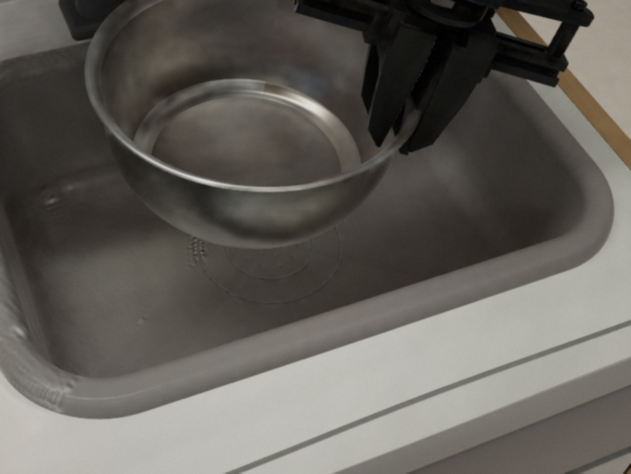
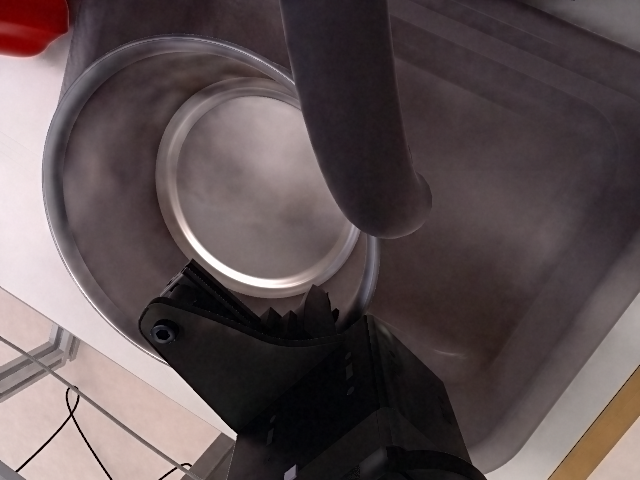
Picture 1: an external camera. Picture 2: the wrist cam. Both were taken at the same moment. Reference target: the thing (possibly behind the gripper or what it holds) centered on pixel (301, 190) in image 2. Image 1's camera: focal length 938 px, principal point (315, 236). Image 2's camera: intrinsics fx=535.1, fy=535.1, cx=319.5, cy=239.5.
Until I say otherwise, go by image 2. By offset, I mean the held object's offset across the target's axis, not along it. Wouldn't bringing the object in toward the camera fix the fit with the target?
Yes
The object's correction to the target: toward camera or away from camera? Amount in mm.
Toward camera, 15.8 mm.
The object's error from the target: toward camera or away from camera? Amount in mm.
Away from camera, 15.8 mm.
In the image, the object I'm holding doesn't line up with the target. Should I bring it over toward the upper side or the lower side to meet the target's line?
lower
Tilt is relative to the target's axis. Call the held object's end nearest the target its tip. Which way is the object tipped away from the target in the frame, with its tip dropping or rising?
rising
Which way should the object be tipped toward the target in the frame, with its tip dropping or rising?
dropping
